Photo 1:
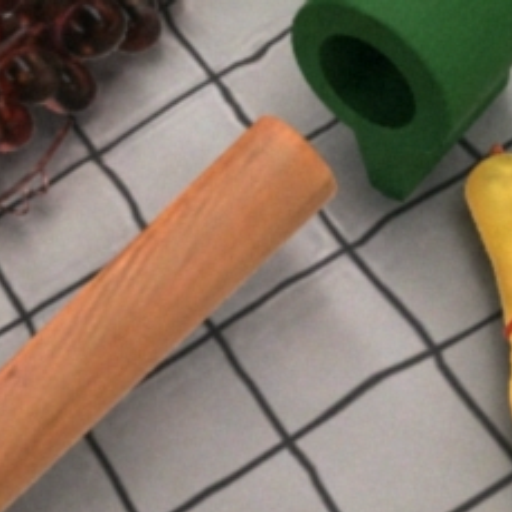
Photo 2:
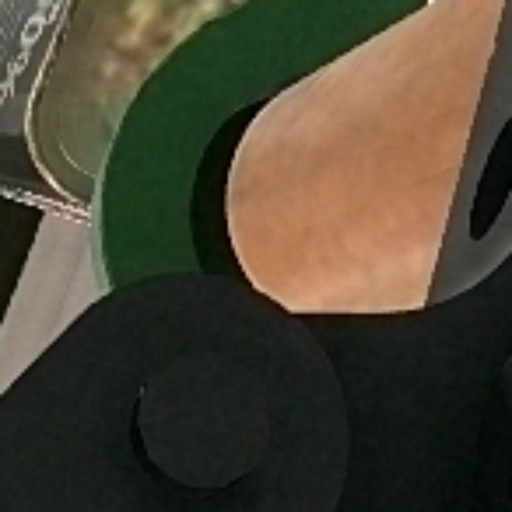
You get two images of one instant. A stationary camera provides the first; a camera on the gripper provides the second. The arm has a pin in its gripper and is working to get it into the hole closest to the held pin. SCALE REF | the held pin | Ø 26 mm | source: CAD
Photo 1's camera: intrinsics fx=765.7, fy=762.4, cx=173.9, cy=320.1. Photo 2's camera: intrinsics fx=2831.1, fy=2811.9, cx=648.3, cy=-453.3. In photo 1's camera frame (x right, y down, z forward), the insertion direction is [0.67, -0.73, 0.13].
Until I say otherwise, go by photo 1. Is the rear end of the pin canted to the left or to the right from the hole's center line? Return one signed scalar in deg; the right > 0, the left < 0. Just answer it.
-3.4
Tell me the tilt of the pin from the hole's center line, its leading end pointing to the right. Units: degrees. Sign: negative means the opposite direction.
+3.4
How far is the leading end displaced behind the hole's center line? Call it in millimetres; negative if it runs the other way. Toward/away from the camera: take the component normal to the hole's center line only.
-0.1
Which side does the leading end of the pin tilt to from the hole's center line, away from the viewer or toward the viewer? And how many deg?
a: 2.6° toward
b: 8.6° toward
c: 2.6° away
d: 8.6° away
b
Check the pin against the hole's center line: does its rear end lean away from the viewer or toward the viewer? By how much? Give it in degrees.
8.6° away
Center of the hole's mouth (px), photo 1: [365, 83]
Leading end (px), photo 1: [300, 153]
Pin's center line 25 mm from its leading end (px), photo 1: [226, 225]
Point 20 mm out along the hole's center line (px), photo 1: [312, 140]
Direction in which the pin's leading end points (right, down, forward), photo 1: [0.72, -0.69, -0.02]
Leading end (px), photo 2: [353, 202]
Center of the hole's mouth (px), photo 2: [329, 209]
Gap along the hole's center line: 24.6 mm
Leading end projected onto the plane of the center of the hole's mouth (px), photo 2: [328, 210]
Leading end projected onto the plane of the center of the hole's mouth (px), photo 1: [365, 83]
